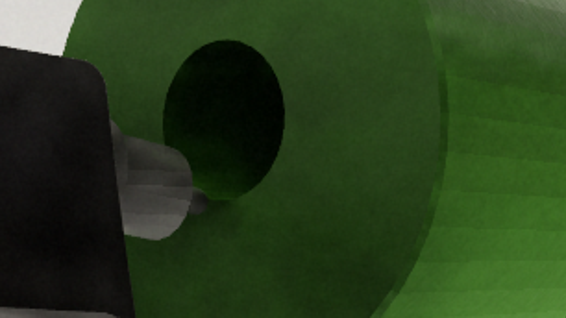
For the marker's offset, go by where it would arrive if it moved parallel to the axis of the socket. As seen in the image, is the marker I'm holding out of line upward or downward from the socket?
downward
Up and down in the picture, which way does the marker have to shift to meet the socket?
Up
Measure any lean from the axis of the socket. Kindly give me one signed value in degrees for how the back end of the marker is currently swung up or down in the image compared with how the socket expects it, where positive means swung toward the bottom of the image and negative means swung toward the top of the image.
-8°
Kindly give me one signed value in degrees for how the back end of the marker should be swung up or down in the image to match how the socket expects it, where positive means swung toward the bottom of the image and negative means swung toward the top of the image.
+8°
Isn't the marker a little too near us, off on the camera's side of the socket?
No
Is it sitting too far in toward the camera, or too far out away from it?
Too far out away from it
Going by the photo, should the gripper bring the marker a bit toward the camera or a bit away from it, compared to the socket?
A bit toward the camera, 1 mm.
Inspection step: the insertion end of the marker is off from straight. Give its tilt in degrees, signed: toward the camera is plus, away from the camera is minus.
4°
